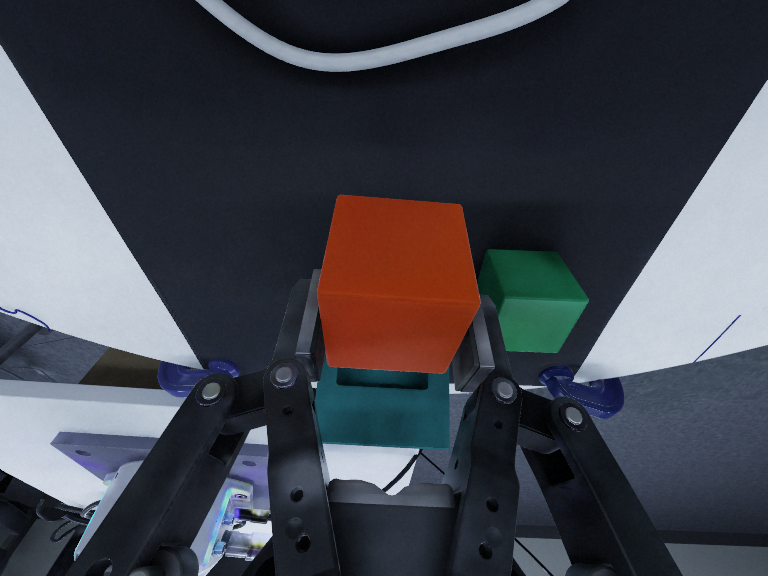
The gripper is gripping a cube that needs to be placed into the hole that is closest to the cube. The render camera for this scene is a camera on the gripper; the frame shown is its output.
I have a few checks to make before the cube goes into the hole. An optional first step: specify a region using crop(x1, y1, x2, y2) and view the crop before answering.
crop(290, 190, 510, 410)
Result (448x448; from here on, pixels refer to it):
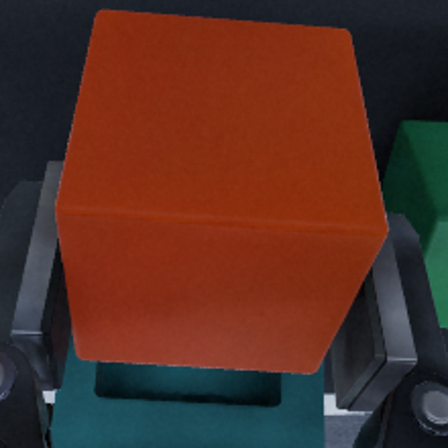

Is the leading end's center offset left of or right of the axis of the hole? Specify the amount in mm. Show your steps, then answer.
Leading end at (200,267), hole at (192,307)
Gap along the axis ≈ 38.1 mm
Pushed straight in, it lands at (194,296)
Its miss has a component of 1.3 px right
Scale that way ≈ 3.56 px/mm
Offset = 1.3 / 3.56 = 0.4 mm
Answer: right, 0.4 mm

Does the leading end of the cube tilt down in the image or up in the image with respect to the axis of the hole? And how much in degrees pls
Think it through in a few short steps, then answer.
Leading end at (200,267)
30 mm back along its center line: (213,181)
If it were straight, that would be at (207,232)
The difference has a component of 54.3 px up in the image
At about 5.1 px/mm, that's 54.3 / 5.1 = 10.6 mm
Its tail end leans asin(10.6 / 30) = 21° that way, so its leading end points down in the image
Answer: down, 21°

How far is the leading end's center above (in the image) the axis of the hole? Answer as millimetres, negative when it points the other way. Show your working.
Leading end at (200,267), hole at (192,307)
Gap along the axis ≈ 38.1 mm
Pushed straight in, it lands at (194,296)
Its miss has a component of 11.0 px up in the image
Scale that way ≈ 3.56 px/mm
Offset = 11.0 / 3.56 = 3.1 mm
Answer: 3.1
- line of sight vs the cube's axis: 34°
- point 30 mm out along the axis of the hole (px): (197,287)
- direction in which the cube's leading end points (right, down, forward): [-0.07, 0.63, 0.77]
